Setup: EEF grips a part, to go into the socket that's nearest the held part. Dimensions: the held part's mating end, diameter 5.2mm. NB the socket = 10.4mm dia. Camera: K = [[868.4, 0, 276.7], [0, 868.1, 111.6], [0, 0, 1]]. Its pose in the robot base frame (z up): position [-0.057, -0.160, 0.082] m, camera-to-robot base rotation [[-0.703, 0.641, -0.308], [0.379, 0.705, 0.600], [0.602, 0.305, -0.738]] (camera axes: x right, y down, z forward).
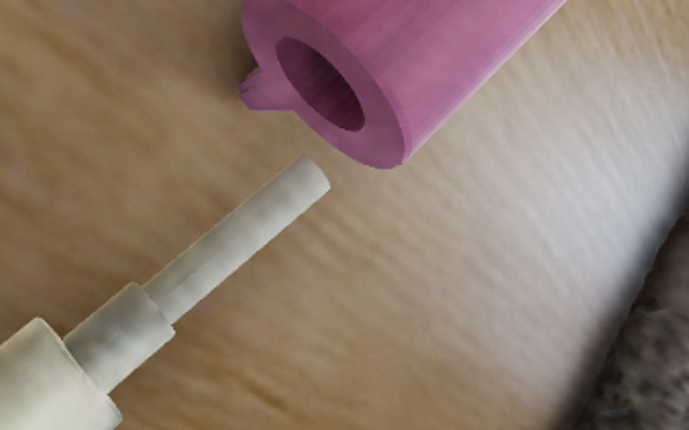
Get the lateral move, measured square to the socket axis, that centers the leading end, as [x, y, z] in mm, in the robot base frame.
[0.0, -3.2, -4.0]
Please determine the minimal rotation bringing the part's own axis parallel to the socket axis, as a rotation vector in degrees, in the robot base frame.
[0, -3, 2]
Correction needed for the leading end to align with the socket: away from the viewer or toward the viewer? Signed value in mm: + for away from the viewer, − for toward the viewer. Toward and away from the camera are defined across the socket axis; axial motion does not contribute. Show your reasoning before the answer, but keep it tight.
Leading end at (314, 172), socket at (319, 85)
Gap along the axis ≈ 5.8 mm
Pushed straight in, it lands at (362, 126)
Its miss has a component of 3.7 px toward the viewer
Scale that way ≈ 4.31 px/mm
Offset = 3.7 / 4.31 = 0.9 mm
So: 0.9
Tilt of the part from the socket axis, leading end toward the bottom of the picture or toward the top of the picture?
Down
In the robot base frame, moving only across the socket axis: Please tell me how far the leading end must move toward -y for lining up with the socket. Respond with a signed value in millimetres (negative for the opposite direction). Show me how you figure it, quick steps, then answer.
Move toward the bottom of the picture ≈ -5.0 mm, along [0.00, 0.75, 0.67]
Move away from the viewer ≈ 0.9 mm, along [0.00, 0.67, -0.75]
y: -5.0 × 0.75 + 0.9 × 0.67 = -3.1 mm
So: 3.1
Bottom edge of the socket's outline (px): (361, 129)
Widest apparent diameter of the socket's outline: 122 px
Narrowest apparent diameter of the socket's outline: 44 px
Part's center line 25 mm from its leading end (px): (64, 381)
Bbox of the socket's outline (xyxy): [275, 36, 364, 131]
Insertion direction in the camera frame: [0.70, -0.64, 0.31]
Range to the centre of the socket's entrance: 7.4 cm
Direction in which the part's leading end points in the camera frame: [0.75, -0.60, 0.29]
